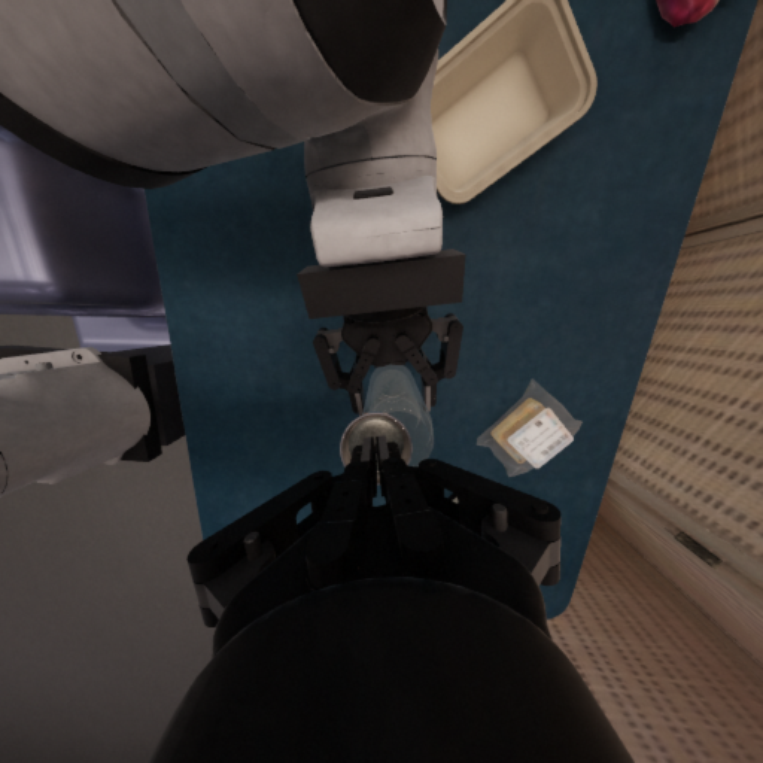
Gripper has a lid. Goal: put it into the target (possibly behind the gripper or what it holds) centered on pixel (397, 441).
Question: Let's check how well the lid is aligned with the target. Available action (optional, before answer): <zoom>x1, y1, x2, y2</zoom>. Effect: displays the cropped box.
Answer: <zoom>280, 340, 490, 550</zoom>
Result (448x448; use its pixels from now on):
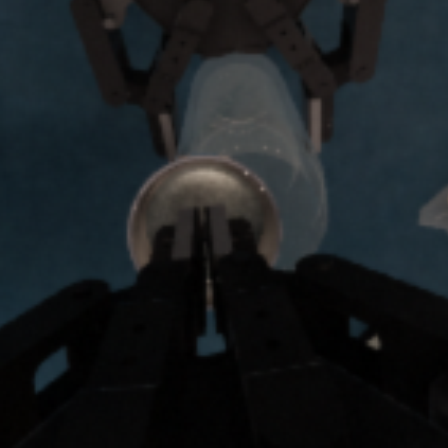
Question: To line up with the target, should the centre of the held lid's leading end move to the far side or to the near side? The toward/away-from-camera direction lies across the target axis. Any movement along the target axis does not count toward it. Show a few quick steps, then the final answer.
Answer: Leading end at (204, 217), target at (250, 216)
Gap along the axis ≈ 13.1 mm
Pushed straight in, it lands at (205, 200)
Its miss has a component of 16.8 px to the near side
Scale that way ≈ 2.31 px/mm
Offset = 16.8 / 2.31 = 7.3 mm
Answer: far side
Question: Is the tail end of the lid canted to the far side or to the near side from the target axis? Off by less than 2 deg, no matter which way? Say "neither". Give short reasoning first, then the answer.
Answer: Leading end at (204, 217)
30 mm back along its center line: (204, 239)
If it were straight, that would be at (201, 263)
The difference has a component of 22.2 px to the near side
At about 2.85 px/mm, that's 22.2 / 2.85 = 7.8 mm
Its tail end leans asin(7.8 / 30) = 15° that way, so its leading end points to the far side
Answer: near side
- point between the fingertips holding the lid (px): (205, 244)
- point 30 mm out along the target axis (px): (255, 259)
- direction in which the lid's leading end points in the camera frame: [-0.02, 0.01, 1.00]
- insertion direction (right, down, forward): [0.01, -0.25, 0.97]
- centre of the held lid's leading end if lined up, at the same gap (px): (252, 234)
